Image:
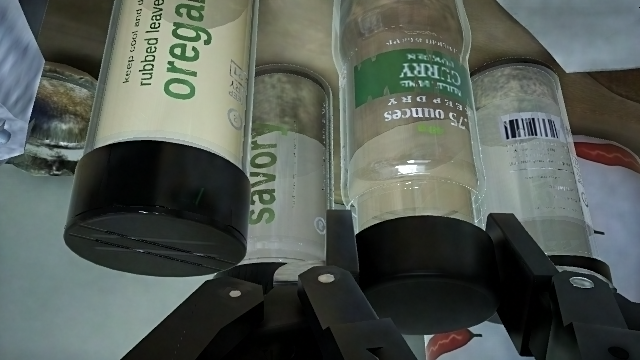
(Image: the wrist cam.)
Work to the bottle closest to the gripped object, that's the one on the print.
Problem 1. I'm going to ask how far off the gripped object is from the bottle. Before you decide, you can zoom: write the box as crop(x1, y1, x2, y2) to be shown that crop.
crop(270, 120, 500, 350)
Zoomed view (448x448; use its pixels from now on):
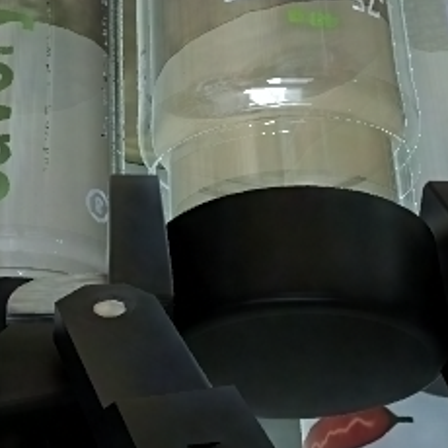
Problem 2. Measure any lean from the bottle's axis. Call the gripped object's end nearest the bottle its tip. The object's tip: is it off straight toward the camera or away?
Away, by 7°.
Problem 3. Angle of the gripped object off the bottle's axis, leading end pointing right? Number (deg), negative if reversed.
0
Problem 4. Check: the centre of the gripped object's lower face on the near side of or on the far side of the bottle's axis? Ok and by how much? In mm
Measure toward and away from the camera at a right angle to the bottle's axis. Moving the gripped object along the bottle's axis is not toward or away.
0 mm
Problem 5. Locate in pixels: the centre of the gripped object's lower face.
(288, 258)
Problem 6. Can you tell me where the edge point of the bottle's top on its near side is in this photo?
(280, 175)
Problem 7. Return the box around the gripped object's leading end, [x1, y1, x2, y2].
[146, 183, 435, 319]
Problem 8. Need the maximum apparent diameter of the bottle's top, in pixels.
263 px
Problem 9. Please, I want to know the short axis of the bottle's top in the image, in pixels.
97 px
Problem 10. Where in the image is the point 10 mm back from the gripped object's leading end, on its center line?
(293, 322)
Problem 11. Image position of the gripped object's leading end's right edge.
(436, 249)
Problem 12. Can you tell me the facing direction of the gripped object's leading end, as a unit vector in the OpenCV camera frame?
[0.03, -0.82, 0.57]
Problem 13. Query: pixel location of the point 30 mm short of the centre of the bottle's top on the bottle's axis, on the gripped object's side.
(302, 440)
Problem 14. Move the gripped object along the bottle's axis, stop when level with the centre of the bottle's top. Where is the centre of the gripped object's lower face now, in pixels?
(286, 229)
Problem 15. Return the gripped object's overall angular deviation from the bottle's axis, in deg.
7°
